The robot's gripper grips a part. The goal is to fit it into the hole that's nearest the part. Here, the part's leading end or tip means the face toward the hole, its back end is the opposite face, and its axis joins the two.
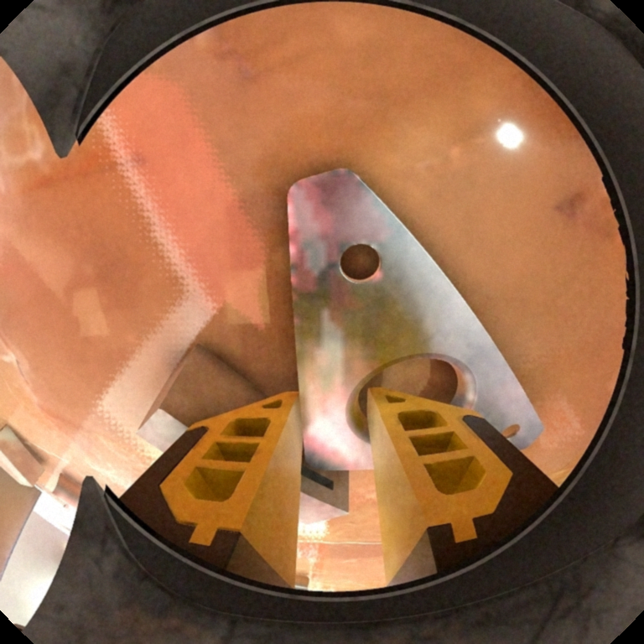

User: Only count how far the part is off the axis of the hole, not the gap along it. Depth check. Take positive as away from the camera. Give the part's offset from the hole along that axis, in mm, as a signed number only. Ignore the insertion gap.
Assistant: +6

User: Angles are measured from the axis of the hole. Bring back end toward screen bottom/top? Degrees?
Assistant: Toward screen bottom, 4°

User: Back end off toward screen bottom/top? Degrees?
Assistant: Toward screen top, 4°

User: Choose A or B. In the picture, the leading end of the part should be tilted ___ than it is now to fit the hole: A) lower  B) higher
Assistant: B
